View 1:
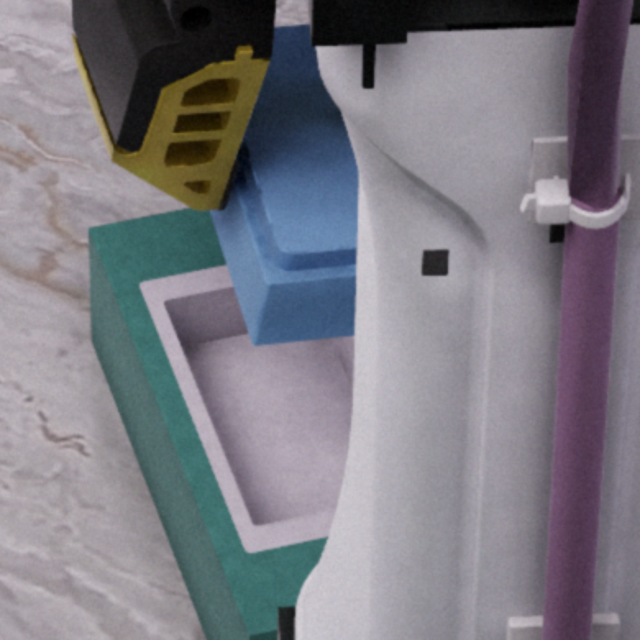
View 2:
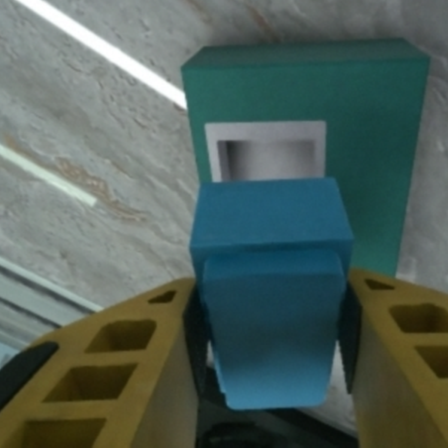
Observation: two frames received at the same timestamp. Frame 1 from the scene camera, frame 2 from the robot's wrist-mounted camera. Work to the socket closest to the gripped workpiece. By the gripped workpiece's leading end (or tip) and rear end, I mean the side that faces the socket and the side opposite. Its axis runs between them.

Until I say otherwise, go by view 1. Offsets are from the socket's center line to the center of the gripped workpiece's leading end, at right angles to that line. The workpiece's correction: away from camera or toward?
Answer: Toward the camera.
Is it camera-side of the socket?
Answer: No.
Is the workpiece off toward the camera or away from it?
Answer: away
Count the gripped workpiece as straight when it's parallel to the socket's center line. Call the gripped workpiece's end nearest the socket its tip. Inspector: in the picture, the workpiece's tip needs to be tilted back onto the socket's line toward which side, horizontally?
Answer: Right
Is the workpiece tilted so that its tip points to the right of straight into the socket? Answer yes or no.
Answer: no
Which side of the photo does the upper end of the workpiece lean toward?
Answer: The right.
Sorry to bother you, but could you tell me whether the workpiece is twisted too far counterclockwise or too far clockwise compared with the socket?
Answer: Clockwise
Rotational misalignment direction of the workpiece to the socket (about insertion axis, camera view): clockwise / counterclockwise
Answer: clockwise
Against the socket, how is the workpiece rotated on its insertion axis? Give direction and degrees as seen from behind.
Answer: Clockwise 2°
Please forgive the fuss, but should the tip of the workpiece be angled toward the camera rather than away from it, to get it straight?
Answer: Yes
